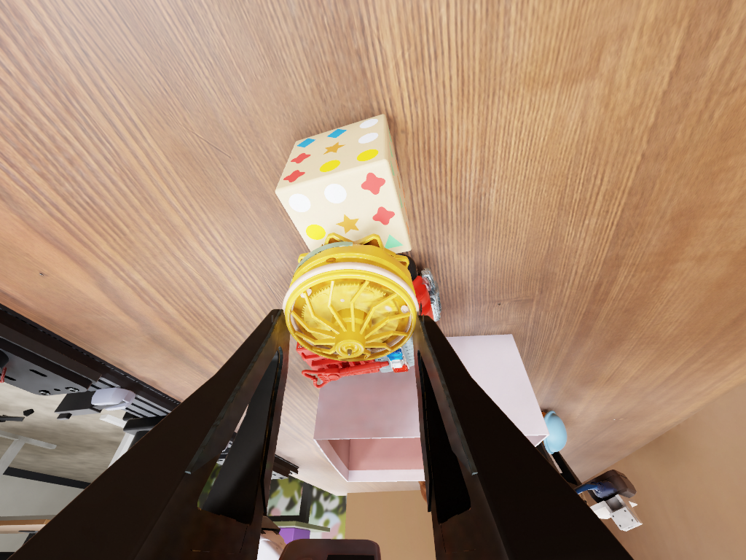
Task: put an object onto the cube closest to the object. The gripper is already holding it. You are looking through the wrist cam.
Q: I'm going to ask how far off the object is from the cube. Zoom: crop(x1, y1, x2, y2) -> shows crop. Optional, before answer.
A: crop(260, 110, 600, 450)
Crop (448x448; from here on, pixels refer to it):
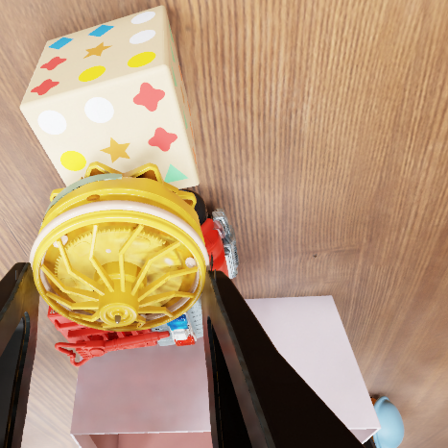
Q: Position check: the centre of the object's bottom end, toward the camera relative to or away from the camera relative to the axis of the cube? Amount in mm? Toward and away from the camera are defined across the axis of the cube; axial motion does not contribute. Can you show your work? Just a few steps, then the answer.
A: Leading end at (123, 223), cube at (117, 150)
Gap along the axis ≈ 24.1 mm
Pushed straight on, it lands at (126, 175)
Its miss has a component of 24.1 px away from the camera
Scale that way ≈ 2.21 px/mm
Offset = 24.1 / 2.21 = 10.9 mm
Answer: Away, 10.9 mm
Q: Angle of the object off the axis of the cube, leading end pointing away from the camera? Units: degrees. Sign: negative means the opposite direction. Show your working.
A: Leading end at (123, 223)
30 mm back along its center line: (119, 296)
If it were straight, that would be at (119, 303)
The difference has a component of 6.7 px toward the camera
At about 1.97 px/mm, that's 6.7 / 1.97 = 3.4 mm
Its tail end leans asin(3.4 / 30) = 7° that way, so its leading end points away from the camera
Answer: 7
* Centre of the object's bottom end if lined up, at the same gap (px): (113, 198)
